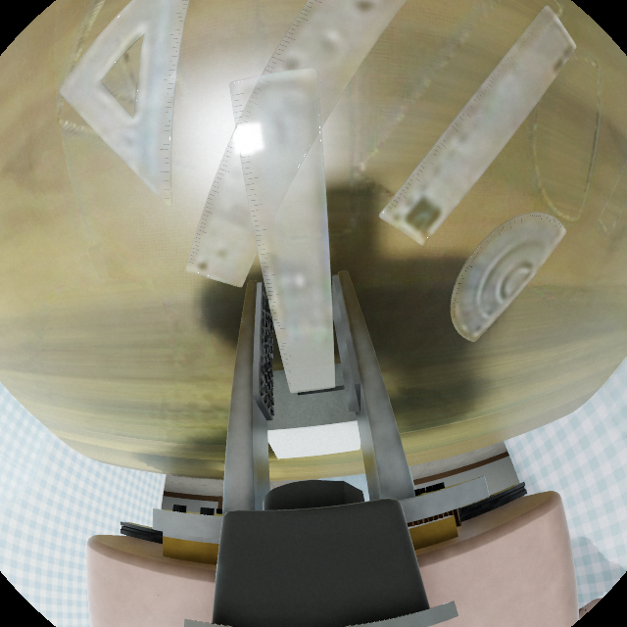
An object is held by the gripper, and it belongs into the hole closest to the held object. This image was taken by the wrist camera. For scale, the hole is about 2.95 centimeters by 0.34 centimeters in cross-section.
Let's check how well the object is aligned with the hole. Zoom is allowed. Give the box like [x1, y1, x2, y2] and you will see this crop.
[240, 220, 450, 430]
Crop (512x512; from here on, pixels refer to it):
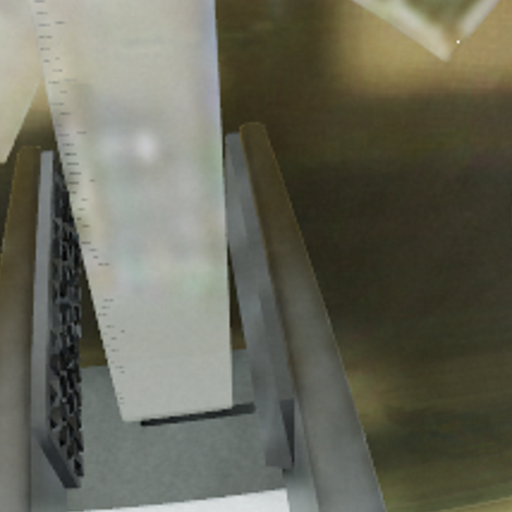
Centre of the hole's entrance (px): (197, 415)
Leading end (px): (177, 414)
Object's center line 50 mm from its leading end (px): (157, 273)
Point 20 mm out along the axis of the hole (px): (192, 367)
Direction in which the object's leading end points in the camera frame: [0.08, 0.76, 0.65]
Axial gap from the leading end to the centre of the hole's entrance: 1 mm
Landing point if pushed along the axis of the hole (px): (177, 417)
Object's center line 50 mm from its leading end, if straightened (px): (155, 274)
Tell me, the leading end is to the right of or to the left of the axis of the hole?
Left
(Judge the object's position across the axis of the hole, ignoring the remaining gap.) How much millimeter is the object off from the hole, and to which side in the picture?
5 mm to the left
